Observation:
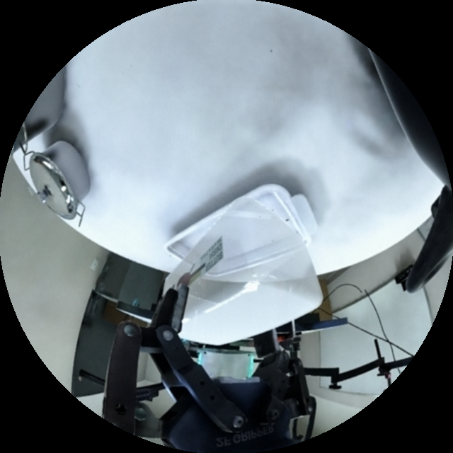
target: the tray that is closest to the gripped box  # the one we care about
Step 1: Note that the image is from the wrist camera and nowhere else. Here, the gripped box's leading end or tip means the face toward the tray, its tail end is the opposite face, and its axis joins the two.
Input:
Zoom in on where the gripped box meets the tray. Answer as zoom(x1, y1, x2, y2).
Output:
zoom(80, 170, 320, 410)
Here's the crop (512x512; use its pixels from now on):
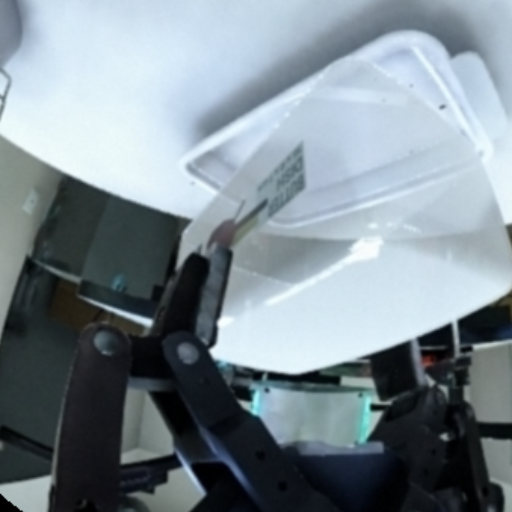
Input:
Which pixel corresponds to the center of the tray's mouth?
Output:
(326, 167)
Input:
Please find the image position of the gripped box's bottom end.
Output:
(315, 211)
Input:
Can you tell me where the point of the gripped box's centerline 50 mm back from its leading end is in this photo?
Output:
(316, 309)
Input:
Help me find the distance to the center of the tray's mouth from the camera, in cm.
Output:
17.3 cm
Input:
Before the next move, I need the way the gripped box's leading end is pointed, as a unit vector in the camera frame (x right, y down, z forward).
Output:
[-0.01, -0.58, 0.81]
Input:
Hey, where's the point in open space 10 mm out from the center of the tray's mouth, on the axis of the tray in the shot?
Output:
(325, 184)
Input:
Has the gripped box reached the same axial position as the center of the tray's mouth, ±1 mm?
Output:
no
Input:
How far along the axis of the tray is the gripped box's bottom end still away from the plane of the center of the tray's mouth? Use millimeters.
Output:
25 mm
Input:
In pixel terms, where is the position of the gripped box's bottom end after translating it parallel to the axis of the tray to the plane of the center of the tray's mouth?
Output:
(318, 168)
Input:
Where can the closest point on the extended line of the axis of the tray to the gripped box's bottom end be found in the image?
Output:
(324, 211)
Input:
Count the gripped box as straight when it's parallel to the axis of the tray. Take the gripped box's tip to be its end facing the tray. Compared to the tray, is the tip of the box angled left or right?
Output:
Left.
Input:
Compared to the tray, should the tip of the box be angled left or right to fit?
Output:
Right.
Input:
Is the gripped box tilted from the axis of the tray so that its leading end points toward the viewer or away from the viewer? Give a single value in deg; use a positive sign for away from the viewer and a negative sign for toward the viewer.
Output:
+13
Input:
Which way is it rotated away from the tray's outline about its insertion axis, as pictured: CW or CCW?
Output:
CCW
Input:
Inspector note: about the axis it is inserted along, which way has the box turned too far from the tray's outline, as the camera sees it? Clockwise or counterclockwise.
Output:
counterclockwise
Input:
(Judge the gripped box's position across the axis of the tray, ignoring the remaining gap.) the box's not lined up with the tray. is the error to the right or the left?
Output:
to the left
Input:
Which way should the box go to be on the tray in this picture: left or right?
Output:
right
